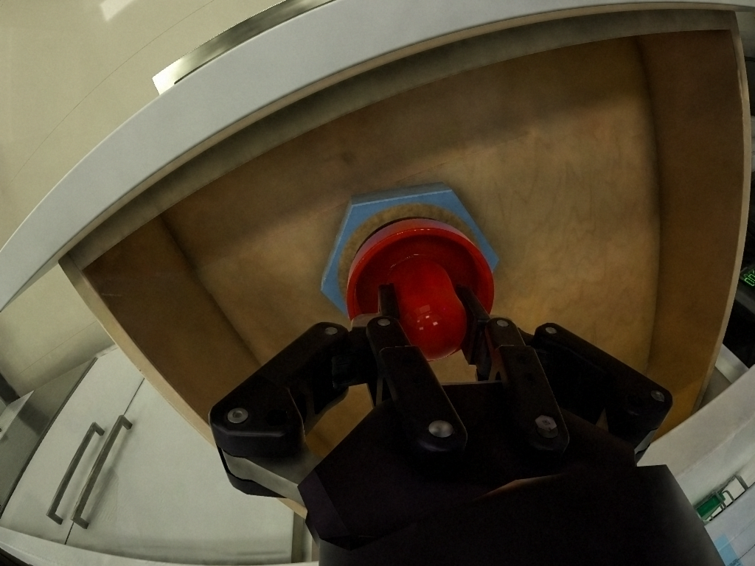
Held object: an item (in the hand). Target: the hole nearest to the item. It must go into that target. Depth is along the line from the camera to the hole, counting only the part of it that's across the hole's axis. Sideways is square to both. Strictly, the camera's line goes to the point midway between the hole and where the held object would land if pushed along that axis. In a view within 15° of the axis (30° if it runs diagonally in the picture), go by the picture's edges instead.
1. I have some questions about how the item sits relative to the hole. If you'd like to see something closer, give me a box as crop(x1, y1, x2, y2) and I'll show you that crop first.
crop(230, 160, 510, 440)
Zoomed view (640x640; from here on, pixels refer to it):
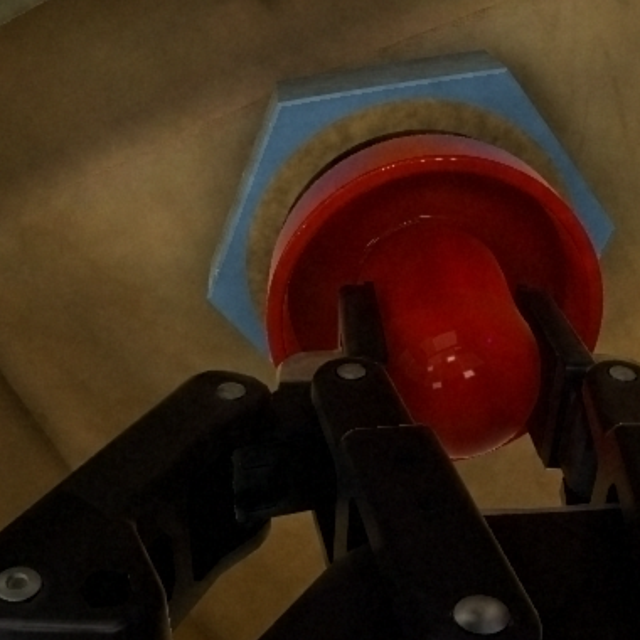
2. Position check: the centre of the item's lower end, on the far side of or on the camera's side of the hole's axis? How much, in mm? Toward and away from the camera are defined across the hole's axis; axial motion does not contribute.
7.7 mm to the camera's side
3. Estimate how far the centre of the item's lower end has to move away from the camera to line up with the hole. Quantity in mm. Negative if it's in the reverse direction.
7.7
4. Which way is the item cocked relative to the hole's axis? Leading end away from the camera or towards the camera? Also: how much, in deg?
5 deg away
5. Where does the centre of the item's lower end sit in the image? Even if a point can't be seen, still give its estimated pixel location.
(427, 287)
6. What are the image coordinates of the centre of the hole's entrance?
(416, 263)
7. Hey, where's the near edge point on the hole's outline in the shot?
(368, 139)
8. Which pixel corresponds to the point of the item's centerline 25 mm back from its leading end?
(443, 335)
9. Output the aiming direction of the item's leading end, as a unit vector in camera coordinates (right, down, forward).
[-0.03, -0.39, 0.92]
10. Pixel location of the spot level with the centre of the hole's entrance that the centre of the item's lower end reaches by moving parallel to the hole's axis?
(409, 239)
